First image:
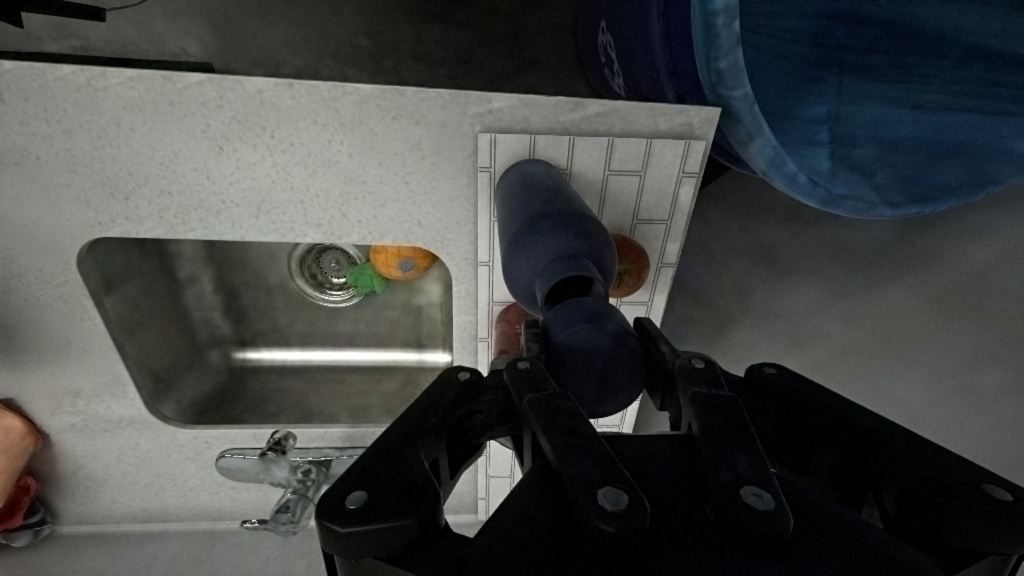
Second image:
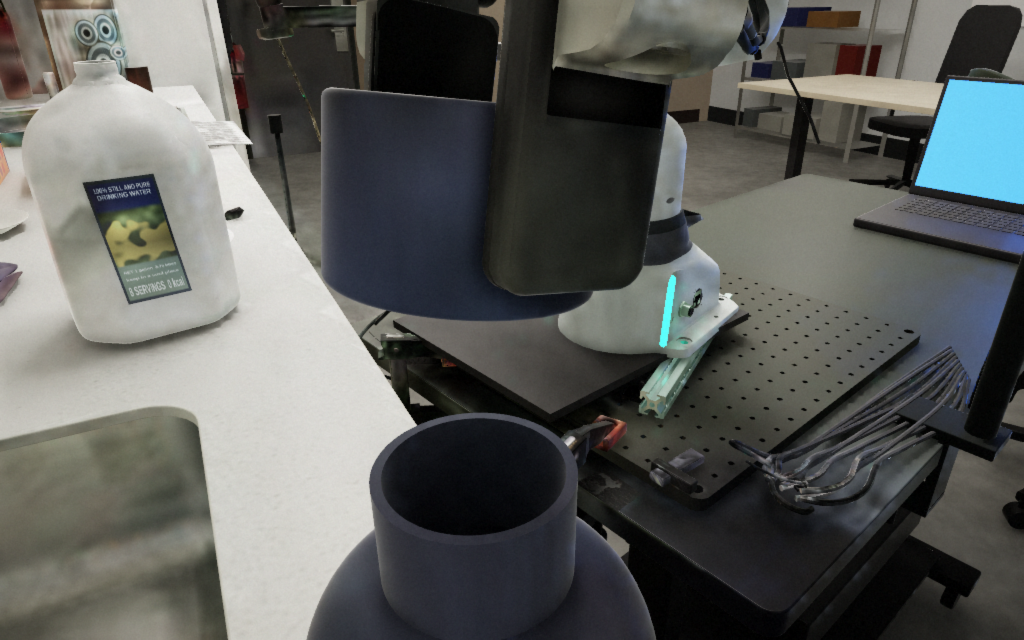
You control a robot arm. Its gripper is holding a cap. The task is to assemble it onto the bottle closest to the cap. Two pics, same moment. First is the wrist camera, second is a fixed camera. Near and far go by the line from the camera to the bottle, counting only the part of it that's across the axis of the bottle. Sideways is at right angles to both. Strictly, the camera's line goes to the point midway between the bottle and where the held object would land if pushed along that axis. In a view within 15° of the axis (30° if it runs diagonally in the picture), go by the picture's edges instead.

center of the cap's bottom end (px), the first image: [582, 340]
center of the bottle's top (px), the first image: [574, 302]
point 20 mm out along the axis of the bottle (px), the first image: [583, 324]
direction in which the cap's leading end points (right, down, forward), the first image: [0.00, -0.33, 0.94]
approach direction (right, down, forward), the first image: [-0.07, -0.47, 0.88]
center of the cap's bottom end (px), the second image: [459, 281]
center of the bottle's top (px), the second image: [474, 469]
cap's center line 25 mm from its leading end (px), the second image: [470, 117]
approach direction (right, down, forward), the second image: [0.01, 0.90, 0.43]
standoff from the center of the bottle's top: 34 mm
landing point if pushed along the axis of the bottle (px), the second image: [467, 457]
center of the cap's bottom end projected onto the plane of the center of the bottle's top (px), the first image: [567, 302]
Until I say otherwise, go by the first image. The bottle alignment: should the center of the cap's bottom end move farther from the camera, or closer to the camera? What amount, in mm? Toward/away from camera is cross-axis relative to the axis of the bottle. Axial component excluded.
farther, 2 mm
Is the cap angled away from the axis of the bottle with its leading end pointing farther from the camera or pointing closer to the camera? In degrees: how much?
farther, 9 degrees
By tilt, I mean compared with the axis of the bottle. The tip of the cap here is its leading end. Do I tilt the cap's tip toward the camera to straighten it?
Yes.
